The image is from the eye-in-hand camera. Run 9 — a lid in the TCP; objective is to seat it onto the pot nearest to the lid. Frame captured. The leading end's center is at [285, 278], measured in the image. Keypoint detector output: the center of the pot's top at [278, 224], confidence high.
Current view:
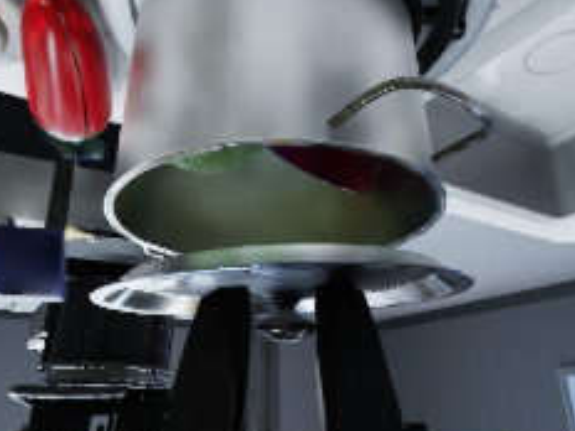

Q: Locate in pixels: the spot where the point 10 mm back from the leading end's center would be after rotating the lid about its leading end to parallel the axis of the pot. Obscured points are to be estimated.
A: [285, 315]

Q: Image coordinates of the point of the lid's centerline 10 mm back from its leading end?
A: [286, 316]

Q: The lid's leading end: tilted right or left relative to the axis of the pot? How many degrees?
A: 1 deg left

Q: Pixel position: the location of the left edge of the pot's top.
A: [111, 227]

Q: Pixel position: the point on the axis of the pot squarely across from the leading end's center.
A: [279, 278]

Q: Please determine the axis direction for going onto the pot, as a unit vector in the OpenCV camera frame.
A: [-0.03, -0.93, 0.37]

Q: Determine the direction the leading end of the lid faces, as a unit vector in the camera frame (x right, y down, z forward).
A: [-0.04, -0.95, 0.30]

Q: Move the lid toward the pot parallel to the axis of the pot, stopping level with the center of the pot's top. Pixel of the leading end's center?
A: [284, 224]

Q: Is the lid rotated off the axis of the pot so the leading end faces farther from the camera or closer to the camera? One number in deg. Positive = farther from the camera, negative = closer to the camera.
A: -4

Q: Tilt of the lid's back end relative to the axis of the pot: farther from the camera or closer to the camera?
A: Farther

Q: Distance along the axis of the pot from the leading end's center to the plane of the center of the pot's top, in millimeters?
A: 16 mm

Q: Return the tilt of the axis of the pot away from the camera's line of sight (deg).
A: 70
